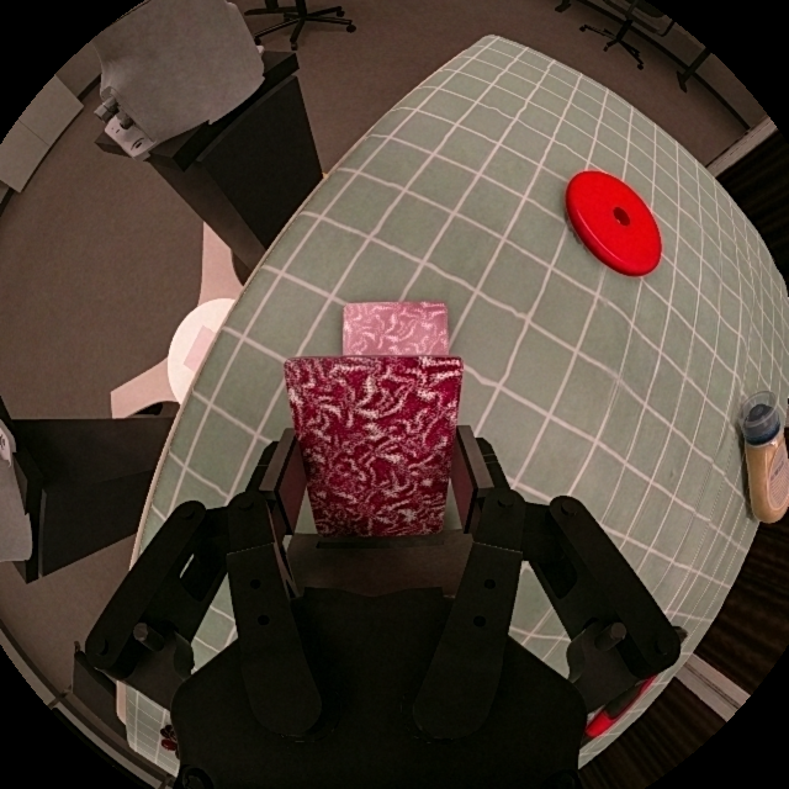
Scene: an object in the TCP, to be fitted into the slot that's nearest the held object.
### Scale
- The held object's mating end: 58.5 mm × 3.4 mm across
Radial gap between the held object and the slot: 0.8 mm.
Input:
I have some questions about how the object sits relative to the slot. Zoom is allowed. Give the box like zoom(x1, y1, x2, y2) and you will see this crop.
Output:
zoom(190, 310, 500, 620)
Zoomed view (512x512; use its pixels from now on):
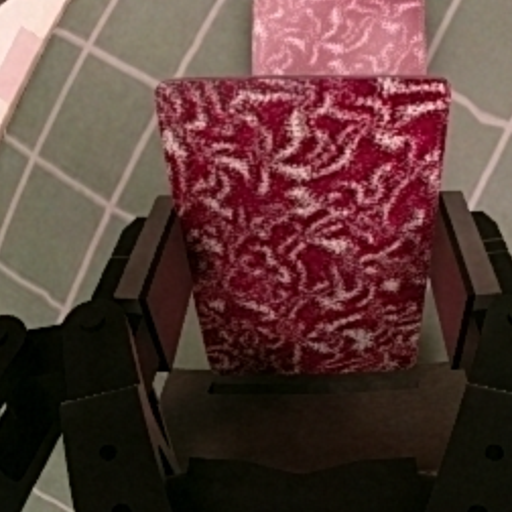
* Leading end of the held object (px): [314, 371]
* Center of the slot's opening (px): [313, 388]
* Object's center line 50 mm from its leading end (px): [307, 235]
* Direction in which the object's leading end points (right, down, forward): [0.00, 0.88, 0.47]
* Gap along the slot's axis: 4 mm
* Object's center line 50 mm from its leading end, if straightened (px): [308, 208]
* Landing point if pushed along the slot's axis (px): [314, 381]
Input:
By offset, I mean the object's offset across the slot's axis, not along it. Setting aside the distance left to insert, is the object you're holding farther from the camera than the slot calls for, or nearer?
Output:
Farther
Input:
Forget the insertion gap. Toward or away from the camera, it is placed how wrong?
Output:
Too far away from the camera
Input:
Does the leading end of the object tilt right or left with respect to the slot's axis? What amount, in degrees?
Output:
0°
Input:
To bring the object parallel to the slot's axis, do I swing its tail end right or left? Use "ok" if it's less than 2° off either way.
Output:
ok
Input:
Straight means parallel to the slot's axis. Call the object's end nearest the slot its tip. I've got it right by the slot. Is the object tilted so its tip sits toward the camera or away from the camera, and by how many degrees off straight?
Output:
Tip away from the camera, 15°
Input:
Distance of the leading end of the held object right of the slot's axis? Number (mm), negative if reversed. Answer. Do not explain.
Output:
0
